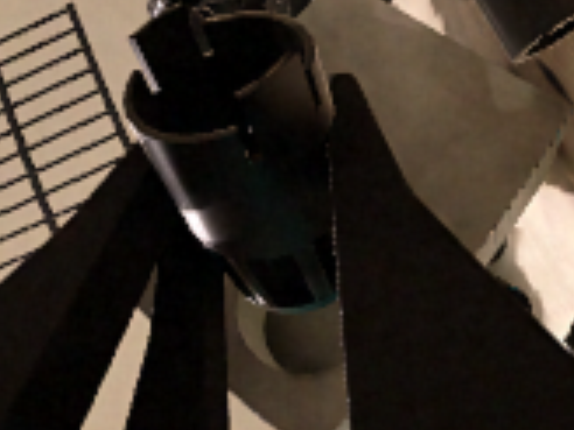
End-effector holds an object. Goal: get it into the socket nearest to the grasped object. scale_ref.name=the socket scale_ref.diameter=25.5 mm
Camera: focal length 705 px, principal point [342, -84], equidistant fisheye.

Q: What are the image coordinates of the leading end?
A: [300, 257]
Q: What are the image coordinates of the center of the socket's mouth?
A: [304, 309]
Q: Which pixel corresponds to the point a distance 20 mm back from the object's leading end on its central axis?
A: [261, 172]
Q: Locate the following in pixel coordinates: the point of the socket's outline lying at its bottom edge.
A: [302, 375]
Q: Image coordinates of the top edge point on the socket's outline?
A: [305, 245]
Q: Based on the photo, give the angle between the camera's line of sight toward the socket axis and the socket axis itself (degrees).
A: 13°
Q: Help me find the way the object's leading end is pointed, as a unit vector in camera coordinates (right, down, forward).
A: [0.23, 0.87, 0.43]
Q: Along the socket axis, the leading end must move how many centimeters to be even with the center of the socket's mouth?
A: Can't tell exactly when looking along the axis: roughly 2.30 to 3.70 cm. A side view would help.
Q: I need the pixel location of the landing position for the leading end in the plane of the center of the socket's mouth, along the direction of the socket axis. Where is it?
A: [321, 289]
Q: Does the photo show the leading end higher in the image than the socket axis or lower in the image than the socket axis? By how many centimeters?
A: higher, 0.39 cm
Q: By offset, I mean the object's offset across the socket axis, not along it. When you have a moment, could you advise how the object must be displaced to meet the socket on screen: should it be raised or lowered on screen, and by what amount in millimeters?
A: Lowered, 3.9 mm
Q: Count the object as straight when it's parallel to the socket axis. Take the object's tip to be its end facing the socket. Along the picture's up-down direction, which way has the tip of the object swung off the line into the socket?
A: Downward
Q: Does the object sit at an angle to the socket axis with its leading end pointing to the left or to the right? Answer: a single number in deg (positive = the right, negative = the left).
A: 8
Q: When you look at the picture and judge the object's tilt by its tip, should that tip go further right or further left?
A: The tip should go further left.
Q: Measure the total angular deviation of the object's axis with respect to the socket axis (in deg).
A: 23°
